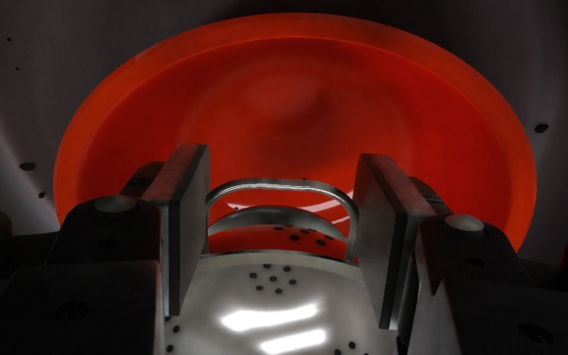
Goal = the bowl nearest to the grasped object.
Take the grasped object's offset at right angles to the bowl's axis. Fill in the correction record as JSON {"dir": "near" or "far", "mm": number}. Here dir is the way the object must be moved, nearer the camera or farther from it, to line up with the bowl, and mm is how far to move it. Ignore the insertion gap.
{"dir": "near", "mm": 9}
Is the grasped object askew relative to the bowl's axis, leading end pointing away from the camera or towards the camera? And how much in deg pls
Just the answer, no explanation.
2° away
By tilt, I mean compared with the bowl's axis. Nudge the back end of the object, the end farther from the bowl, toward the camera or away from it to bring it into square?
Away from it
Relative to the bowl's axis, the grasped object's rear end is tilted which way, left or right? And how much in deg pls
0°
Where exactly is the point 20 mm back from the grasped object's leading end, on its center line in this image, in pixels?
[272, 310]
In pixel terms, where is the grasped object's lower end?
[273, 263]
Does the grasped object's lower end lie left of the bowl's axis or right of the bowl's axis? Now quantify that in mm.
7 mm left
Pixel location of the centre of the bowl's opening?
[293, 239]
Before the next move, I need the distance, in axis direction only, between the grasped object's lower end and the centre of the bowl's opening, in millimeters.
4
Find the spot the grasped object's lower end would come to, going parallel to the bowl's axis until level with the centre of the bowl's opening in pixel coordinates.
[273, 255]
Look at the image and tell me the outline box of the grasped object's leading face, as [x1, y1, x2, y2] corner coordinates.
[194, 204, 352, 311]
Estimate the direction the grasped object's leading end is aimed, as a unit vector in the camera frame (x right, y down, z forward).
[0.01, -0.63, 0.78]
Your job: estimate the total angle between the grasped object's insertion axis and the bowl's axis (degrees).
2
